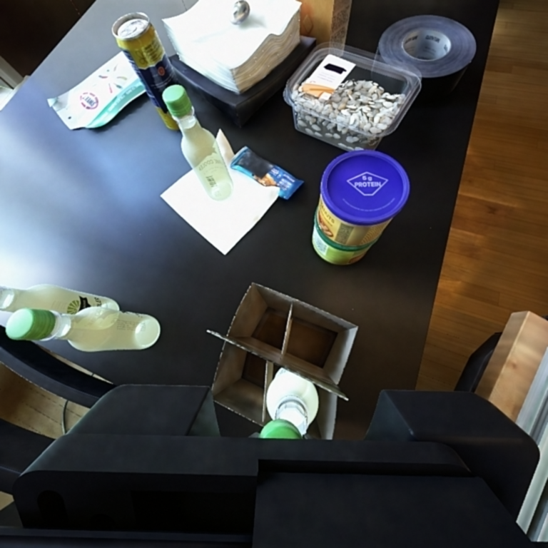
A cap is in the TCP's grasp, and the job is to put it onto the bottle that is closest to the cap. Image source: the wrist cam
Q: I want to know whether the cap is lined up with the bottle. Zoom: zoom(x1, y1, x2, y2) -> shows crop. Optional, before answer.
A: zoom(230, 390, 330, 490)
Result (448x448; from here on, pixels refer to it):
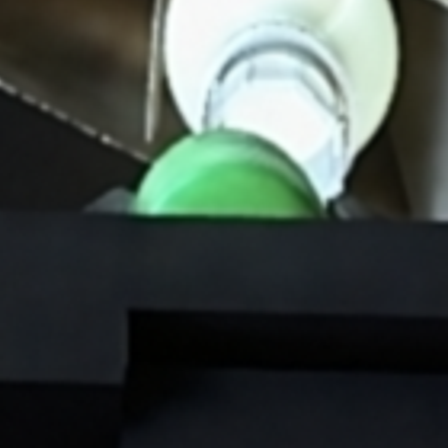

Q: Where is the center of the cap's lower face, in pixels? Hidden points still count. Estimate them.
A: [228, 245]

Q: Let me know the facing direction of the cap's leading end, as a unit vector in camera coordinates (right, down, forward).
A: [-0.02, 0.38, 0.93]

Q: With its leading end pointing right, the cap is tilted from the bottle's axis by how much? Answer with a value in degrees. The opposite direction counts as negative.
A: -5

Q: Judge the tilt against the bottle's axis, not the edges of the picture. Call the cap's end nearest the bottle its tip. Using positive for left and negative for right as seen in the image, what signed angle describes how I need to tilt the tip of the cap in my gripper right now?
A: -5°

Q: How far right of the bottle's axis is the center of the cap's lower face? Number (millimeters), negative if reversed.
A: -4.8

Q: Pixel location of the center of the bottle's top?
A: [273, 155]

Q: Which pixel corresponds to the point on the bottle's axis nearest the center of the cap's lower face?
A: [271, 202]

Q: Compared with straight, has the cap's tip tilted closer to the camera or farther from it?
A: Farther from the camera.

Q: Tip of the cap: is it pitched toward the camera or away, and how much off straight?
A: Away, 6°

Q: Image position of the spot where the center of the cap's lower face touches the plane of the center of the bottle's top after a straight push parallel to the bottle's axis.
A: [235, 193]

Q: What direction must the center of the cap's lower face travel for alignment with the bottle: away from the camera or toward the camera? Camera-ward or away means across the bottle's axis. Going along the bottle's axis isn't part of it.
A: Toward

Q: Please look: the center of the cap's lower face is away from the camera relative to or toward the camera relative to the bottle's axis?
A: Away

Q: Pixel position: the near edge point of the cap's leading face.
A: [239, 128]
